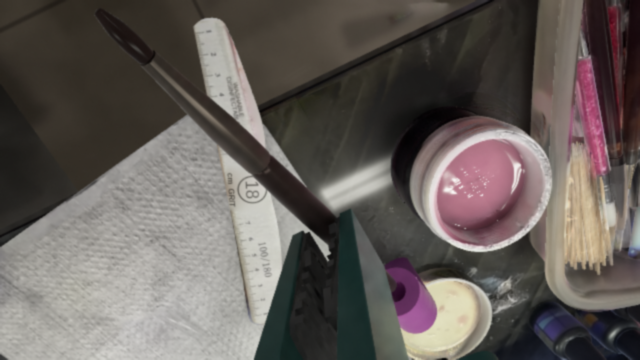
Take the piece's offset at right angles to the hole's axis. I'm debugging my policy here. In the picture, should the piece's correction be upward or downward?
Upward
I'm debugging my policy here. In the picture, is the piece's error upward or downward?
Downward
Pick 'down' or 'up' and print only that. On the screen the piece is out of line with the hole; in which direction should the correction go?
up
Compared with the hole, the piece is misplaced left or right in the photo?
Right
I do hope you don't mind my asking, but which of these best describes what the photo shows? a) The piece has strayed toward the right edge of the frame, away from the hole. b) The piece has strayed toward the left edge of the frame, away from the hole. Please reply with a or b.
a
